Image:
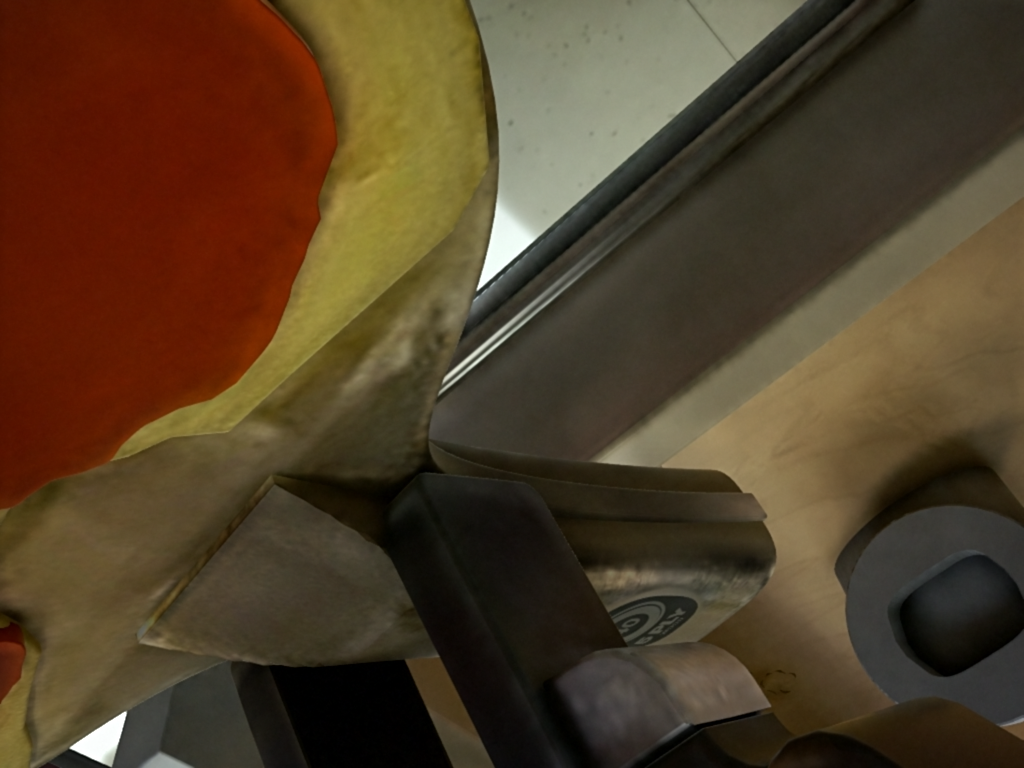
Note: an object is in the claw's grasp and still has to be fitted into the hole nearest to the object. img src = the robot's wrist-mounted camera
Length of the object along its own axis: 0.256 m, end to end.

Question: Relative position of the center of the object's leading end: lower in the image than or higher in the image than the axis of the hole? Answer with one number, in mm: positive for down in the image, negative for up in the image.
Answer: -1

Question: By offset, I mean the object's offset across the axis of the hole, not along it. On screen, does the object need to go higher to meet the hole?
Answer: No

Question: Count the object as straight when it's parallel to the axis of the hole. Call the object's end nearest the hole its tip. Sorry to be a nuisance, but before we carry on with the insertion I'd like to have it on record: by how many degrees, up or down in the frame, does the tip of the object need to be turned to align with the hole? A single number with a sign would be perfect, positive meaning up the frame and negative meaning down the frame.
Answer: -3°

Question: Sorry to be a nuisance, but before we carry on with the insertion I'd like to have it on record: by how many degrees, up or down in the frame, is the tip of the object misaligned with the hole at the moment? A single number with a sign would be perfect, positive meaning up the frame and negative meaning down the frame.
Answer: +3°

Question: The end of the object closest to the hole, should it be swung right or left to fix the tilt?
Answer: It should be swung left.

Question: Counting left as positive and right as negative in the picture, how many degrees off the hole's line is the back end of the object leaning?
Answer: 4°

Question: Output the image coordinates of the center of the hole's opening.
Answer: (954, 613)

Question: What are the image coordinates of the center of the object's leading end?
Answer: (692, 561)

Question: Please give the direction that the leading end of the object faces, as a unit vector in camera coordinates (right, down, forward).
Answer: [0.64, 0.17, 0.75]

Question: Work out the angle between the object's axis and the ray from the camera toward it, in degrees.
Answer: 30 degrees

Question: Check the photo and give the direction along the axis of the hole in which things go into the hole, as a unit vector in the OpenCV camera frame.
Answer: [0.58, 0.24, 0.78]

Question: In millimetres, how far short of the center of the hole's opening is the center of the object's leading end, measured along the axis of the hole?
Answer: Hard to tell when looking along the axis: about 143 to 177 mm. A side view would help.

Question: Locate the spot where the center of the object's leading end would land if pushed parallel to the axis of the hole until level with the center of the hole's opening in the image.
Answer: (913, 611)
